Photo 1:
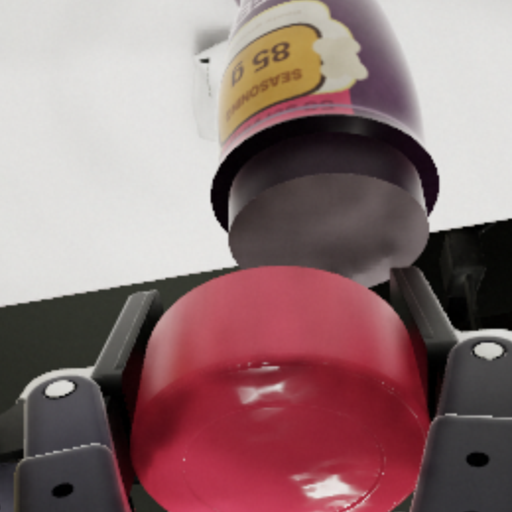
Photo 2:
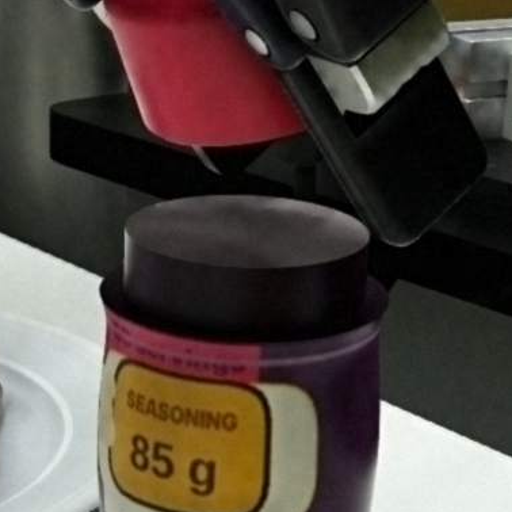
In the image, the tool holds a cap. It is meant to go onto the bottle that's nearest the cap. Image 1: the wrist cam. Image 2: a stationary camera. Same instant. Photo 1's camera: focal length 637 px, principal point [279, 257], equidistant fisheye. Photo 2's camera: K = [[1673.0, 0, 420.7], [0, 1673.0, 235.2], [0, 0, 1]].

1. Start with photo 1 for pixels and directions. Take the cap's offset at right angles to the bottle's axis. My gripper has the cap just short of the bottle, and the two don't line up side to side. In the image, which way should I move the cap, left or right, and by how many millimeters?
Right, 11.0 mm
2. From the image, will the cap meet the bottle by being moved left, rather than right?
No
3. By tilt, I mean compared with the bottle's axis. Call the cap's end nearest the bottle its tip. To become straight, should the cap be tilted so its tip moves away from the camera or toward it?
It should be tilted so its tip moves toward the camera.
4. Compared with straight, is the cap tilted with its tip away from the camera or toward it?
It's tilted with its tip away from the camera.
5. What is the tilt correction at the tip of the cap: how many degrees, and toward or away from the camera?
21° toward the camera
